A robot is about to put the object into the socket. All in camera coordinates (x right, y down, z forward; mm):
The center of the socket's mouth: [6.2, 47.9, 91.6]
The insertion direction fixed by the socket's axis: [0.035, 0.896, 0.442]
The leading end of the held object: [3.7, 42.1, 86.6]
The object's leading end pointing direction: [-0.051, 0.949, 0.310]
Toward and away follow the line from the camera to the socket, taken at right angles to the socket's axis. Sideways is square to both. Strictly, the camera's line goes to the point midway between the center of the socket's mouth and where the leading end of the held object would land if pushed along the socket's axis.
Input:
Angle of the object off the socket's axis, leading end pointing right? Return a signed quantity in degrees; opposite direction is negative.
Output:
-5
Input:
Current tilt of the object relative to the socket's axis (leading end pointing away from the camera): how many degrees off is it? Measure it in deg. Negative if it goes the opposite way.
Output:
-8
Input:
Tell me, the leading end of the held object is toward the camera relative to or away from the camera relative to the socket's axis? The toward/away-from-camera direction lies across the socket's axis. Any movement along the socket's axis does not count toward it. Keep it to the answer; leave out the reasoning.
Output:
Toward
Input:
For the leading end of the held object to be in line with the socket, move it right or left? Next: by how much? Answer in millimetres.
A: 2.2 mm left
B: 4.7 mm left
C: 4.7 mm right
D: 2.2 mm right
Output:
D
